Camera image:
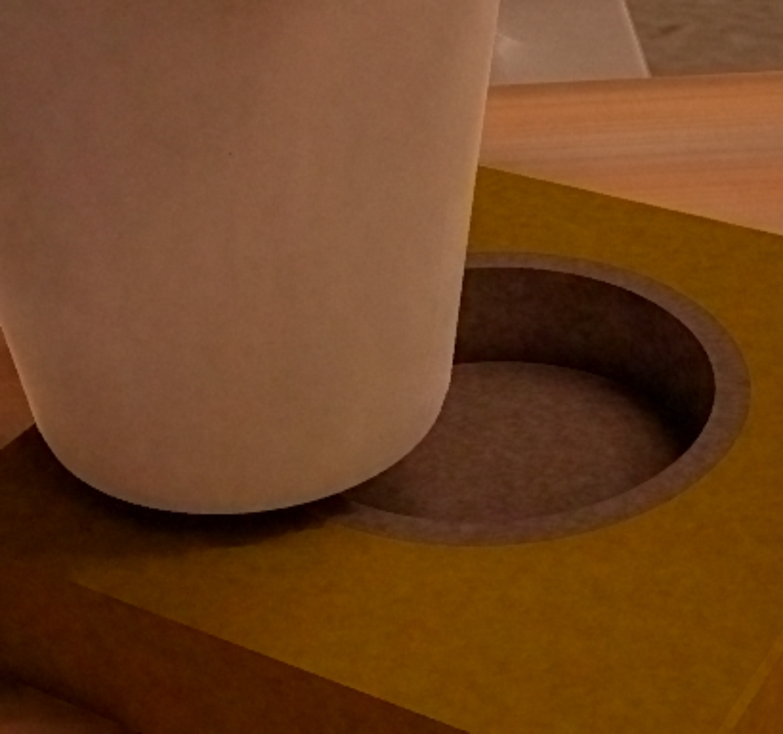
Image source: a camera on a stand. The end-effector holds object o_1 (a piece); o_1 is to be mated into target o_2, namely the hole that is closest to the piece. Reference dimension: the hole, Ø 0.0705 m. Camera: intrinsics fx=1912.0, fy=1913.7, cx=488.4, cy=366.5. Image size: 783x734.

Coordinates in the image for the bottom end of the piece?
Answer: x=245, y=390

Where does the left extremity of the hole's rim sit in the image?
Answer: x=259, y=400

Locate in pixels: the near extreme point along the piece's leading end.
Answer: x=243, y=515

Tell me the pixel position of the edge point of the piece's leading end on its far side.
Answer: x=247, y=286

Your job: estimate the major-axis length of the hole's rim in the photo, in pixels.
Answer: 453

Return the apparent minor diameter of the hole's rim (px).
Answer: 254

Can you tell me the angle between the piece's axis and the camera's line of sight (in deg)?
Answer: 56

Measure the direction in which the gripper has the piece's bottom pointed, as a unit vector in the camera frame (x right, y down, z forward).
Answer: [0.02, 0.83, 0.55]

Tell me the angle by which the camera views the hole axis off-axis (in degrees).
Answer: 56

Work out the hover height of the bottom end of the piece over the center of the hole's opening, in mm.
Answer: 5.6

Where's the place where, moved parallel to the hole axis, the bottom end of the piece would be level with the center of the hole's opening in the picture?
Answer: x=249, y=421

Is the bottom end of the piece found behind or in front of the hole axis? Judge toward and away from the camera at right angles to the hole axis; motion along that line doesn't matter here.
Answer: in front

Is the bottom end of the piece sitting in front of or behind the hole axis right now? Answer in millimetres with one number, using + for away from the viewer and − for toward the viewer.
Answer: -5.4

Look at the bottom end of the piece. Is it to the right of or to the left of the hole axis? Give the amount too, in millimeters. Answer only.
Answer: 36.8 mm left

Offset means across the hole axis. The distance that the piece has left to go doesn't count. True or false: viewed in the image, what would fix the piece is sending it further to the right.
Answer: True

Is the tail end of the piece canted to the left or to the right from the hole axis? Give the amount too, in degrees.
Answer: 1° right
